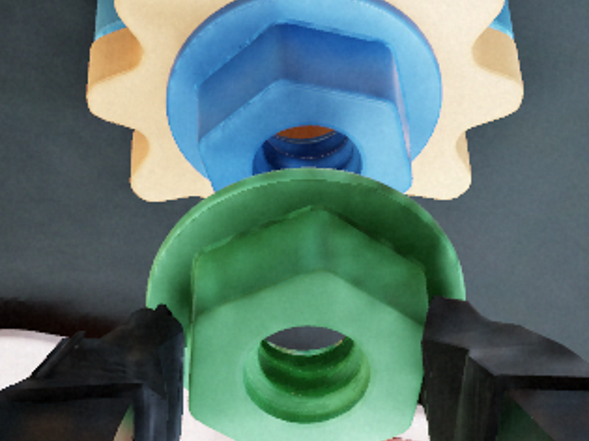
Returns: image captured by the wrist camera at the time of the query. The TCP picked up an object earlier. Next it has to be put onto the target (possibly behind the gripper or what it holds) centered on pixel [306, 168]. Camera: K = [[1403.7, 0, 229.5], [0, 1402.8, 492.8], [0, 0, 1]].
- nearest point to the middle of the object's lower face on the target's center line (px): [313, 318]
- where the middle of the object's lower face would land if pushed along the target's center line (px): [298, 151]
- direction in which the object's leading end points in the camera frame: [0.02, -0.71, 0.71]
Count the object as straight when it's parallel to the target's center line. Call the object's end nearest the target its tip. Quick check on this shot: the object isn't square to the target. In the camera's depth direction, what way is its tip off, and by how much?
Away from the camera, 11.4°
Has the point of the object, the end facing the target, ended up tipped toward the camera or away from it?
Away from it
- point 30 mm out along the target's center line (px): [315, 363]
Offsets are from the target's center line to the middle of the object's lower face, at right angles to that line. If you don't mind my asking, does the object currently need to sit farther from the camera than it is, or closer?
farther
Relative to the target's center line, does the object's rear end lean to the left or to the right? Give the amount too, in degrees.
0.4 degrees left
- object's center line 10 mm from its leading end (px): [306, 361]
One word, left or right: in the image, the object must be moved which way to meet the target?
right
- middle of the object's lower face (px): [304, 302]
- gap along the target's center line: 24 mm
